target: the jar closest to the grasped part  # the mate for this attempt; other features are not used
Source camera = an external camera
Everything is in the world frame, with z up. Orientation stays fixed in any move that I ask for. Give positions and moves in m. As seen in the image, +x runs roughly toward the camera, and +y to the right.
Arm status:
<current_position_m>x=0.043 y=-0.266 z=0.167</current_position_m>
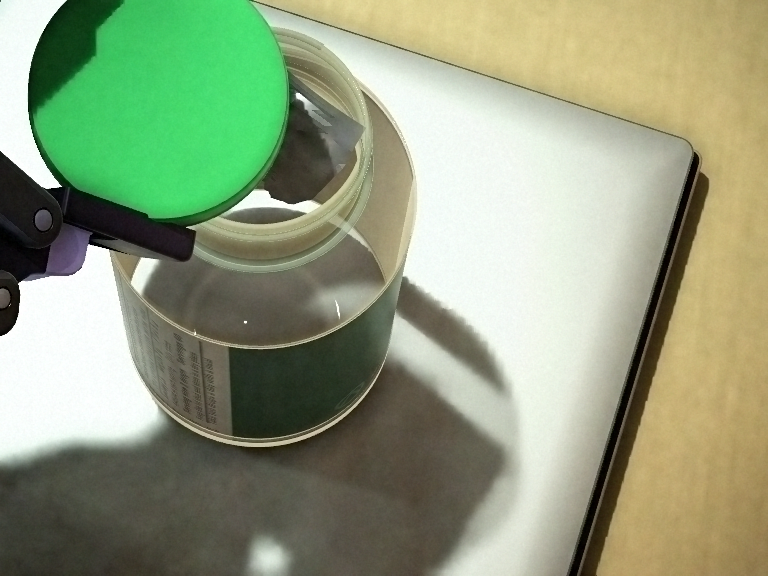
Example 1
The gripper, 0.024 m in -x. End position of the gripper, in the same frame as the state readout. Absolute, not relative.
x=0.019 y=-0.266 z=0.167
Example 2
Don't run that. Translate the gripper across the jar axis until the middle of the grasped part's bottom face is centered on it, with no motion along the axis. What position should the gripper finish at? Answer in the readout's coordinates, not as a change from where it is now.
x=0.041 y=-0.243 z=0.167
